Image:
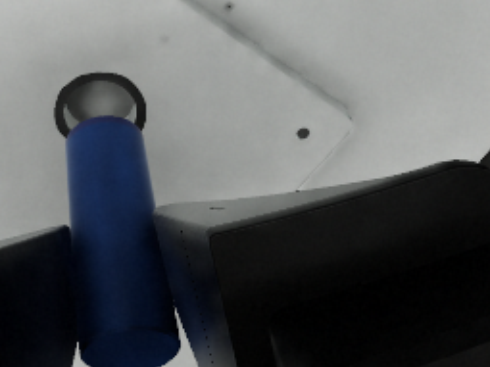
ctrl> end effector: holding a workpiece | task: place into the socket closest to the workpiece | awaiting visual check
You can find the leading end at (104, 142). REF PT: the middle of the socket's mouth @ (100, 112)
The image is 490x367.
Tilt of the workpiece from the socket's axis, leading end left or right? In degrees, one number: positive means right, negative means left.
-3
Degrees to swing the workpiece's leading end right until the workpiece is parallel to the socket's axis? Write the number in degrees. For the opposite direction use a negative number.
3
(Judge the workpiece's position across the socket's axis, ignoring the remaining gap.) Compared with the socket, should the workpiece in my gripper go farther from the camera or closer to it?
It should go farther from the camera.
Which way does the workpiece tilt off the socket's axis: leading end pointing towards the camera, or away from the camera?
Towards
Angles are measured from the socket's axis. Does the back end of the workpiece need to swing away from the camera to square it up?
No
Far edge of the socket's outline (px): (101, 143)
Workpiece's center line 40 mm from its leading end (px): (125, 305)
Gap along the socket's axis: 24.1 mm
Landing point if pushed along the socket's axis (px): (102, 90)
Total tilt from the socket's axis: 14°
